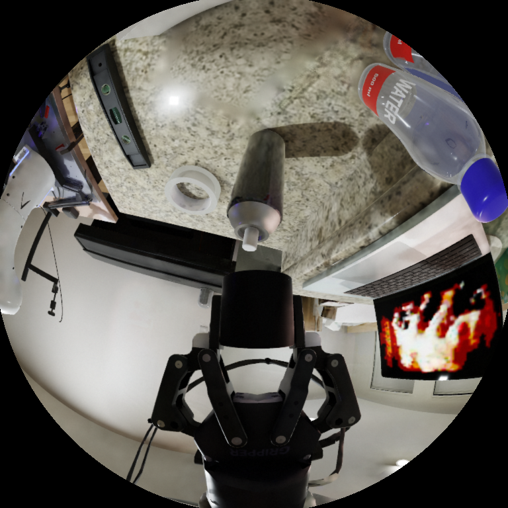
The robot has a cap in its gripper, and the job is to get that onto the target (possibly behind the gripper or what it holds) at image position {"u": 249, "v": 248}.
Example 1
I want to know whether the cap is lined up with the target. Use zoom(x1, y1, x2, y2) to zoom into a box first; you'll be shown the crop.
zoom(180, 230, 310, 360)
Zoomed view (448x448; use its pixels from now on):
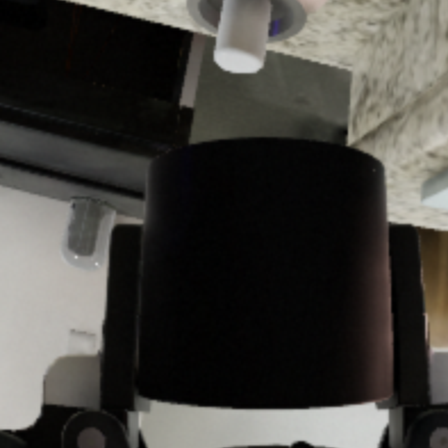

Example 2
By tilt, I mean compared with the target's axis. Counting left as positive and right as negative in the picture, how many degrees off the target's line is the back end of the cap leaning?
-6°

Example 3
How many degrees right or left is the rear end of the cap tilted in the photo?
6° right.

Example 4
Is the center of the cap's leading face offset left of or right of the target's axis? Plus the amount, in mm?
Right, 9.8 mm

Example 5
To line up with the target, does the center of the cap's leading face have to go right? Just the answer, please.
No

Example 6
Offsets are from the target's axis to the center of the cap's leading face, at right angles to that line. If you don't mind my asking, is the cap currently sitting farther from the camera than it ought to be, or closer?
closer

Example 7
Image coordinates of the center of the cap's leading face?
(266, 176)

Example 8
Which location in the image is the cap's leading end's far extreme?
(258, 204)

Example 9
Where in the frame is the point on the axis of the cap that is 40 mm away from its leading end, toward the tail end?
(263, 364)

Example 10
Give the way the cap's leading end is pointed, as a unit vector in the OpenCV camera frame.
[0.02, -0.91, 0.42]

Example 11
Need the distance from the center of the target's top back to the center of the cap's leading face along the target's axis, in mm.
26.8 mm

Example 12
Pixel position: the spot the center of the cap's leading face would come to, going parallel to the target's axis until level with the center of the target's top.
(280, 65)
